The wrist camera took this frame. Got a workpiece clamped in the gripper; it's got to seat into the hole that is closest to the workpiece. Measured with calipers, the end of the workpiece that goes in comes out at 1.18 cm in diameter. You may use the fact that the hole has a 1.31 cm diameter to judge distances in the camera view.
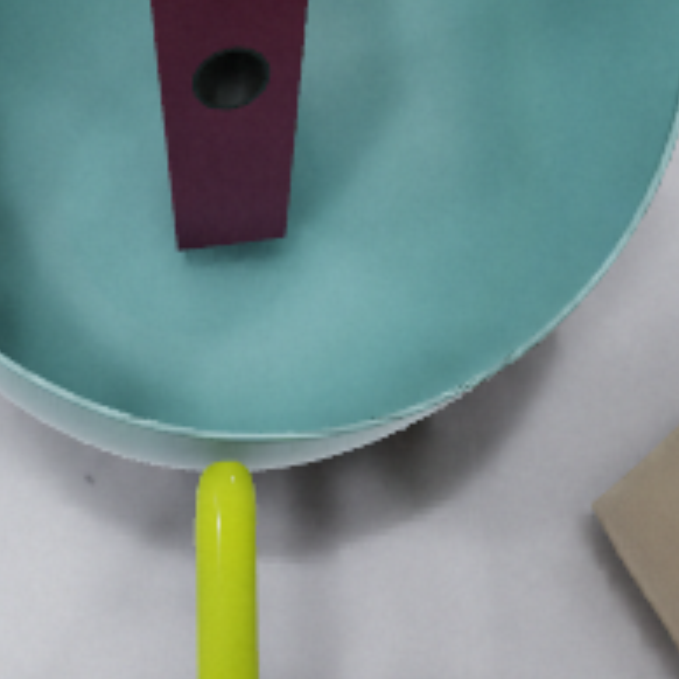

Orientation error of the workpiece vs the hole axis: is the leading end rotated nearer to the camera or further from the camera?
Further
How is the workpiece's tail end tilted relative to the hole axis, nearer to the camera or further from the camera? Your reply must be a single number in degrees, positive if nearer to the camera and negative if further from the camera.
2
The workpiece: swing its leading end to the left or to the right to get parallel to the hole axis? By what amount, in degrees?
Left, 1°
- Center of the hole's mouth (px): (231, 79)
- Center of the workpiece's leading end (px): (225, 467)
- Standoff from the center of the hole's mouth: 75.8 mm
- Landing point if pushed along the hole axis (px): (211, 81)
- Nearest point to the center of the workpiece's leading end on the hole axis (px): (244, 466)
